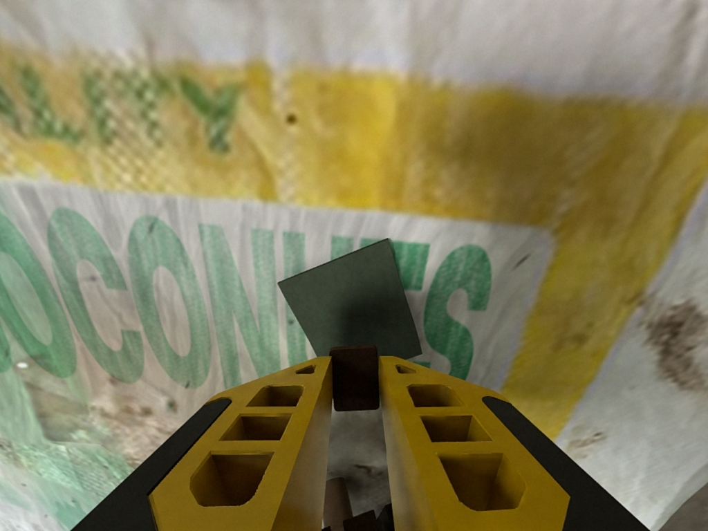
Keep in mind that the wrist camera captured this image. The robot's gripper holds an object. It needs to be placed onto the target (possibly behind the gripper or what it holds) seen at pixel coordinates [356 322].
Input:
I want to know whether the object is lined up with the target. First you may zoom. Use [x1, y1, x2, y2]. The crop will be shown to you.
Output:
[190, 130, 470, 410]
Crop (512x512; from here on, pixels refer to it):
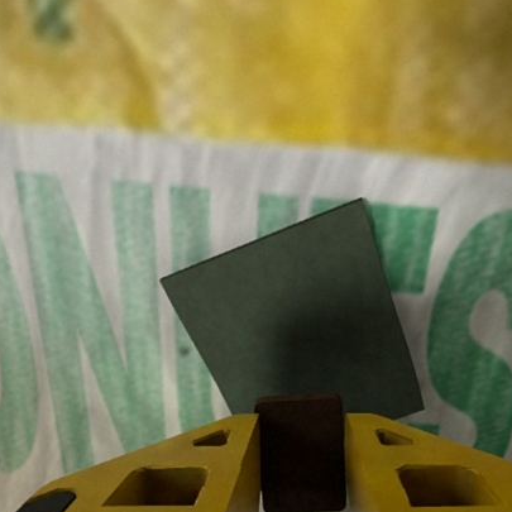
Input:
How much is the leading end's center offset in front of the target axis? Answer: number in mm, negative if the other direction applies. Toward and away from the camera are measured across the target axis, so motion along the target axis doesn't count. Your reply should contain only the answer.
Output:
-5.8
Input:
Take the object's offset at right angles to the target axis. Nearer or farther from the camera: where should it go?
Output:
nearer
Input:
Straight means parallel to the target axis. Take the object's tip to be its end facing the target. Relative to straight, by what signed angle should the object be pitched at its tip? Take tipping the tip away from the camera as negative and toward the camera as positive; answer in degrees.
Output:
+10°
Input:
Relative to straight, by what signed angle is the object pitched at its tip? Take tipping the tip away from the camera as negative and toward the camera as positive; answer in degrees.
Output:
-10°
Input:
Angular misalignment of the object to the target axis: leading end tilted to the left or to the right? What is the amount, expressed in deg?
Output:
left, 1°
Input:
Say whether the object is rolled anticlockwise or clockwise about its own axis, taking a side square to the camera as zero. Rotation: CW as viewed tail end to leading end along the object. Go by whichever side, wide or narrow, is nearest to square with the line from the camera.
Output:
anticlockwise
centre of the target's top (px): x=303, y=351
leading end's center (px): x=301, y=451
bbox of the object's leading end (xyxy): [254, 391, 346, 508]
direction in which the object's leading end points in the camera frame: [0.00, -0.22, 0.97]
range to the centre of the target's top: 11.6 cm
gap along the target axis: 24.1 mm
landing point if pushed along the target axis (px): x=303, y=372
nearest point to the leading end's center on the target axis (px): x=301, y=428
